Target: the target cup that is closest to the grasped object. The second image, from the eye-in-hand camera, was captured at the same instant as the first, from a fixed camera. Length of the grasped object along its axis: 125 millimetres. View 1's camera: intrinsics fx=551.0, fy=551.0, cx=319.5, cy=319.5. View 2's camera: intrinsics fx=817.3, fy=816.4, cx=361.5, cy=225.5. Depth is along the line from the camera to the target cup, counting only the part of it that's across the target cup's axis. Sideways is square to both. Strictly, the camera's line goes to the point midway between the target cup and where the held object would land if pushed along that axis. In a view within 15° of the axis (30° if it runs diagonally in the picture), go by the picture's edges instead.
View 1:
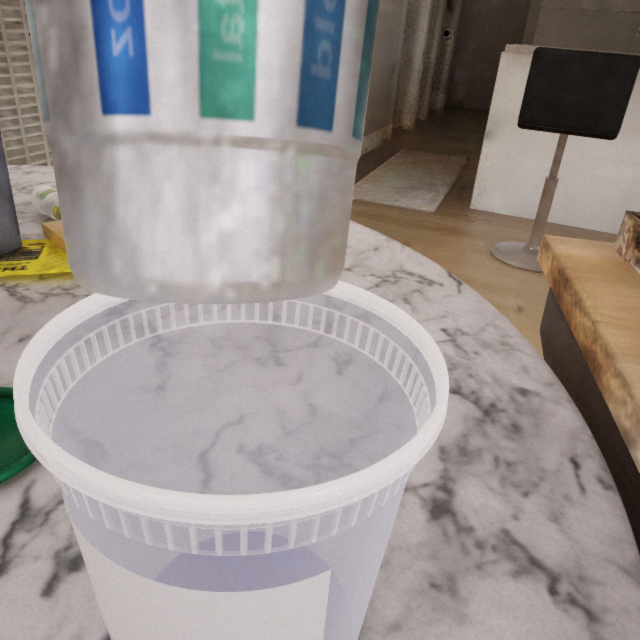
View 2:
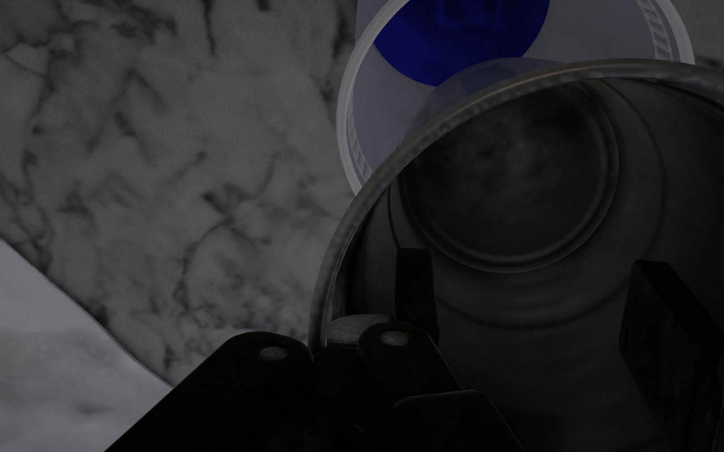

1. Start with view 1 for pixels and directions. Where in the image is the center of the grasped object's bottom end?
[213, 282]
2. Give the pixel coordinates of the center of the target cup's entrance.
[243, 346]
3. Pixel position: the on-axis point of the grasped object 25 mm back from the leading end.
[212, 184]
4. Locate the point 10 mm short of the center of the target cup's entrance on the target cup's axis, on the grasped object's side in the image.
[244, 315]
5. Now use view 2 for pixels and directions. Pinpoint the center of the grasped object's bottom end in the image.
[509, 169]
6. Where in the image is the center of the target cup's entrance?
[518, 125]
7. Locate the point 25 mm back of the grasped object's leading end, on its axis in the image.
[520, 193]
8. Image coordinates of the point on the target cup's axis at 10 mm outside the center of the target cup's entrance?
[525, 140]
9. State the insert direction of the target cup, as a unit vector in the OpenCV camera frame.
[-0.06, -0.55, 0.83]
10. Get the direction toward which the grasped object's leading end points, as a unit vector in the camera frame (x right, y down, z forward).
[0.04, -0.33, 0.94]
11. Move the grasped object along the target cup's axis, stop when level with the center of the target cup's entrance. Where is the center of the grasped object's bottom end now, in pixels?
[495, 138]
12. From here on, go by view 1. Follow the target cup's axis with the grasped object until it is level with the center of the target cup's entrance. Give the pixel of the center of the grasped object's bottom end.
[215, 349]
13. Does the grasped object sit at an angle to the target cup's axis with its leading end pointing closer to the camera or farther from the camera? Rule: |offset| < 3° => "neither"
closer
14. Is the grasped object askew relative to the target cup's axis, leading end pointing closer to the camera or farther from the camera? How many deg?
15° closer
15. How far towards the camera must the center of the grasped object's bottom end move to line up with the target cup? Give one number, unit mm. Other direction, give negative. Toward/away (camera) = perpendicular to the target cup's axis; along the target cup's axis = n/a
-1.1
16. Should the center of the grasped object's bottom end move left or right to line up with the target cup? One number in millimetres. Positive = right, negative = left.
+8.0
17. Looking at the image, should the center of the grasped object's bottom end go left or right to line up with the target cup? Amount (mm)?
8.0 mm right
